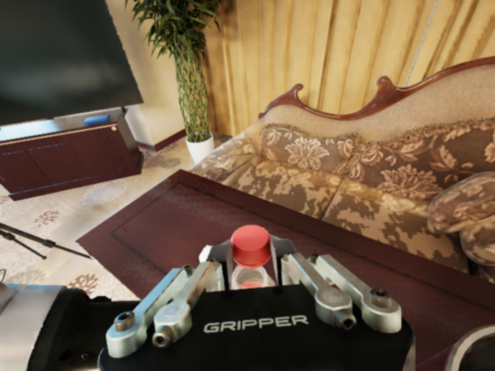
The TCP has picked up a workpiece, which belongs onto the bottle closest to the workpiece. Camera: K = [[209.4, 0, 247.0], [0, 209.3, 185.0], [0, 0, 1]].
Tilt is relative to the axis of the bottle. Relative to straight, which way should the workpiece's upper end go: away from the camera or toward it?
Its upper end should go toward the camera.
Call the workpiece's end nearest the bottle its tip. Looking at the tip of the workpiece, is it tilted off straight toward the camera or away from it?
Toward
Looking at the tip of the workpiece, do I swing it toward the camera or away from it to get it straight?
Away
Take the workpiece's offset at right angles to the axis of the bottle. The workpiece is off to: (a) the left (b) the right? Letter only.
b
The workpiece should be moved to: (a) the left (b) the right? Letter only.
a
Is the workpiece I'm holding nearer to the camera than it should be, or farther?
It's farther than it should be.
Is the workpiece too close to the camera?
No.
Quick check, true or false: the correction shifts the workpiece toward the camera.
True
